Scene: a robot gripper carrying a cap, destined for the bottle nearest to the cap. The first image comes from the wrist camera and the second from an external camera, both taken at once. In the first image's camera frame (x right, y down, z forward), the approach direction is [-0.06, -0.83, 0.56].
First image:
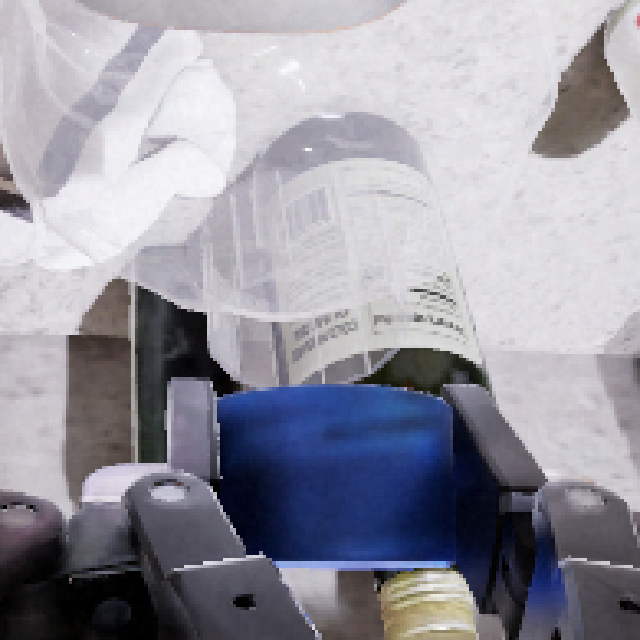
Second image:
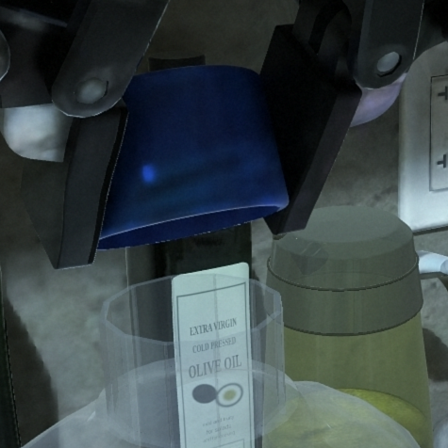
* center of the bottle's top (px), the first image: [309, 333]
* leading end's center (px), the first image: [323, 408]
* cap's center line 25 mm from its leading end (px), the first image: [325, 558]
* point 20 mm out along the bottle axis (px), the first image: [323, 426]
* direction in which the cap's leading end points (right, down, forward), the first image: [0.01, -0.99, 0.16]
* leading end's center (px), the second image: [183, 228]
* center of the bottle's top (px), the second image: [191, 306]
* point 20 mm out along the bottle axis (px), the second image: [185, 209]
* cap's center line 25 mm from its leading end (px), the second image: [156, 102]
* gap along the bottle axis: 16.1 mm
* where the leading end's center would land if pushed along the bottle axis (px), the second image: [188, 306]
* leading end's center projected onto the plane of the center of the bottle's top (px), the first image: [312, 334]
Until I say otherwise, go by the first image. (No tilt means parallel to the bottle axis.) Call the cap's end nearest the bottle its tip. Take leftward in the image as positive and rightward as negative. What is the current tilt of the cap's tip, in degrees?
-7.8°
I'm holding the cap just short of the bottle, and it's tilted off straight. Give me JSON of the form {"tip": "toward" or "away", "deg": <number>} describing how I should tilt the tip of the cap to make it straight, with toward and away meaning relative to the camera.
{"tip": "away", "deg": 24.0}
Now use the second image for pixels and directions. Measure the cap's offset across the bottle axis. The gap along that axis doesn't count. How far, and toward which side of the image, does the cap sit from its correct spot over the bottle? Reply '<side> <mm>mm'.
left 0.7mm
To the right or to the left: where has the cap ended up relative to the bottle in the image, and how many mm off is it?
To the left, 0.7 mm
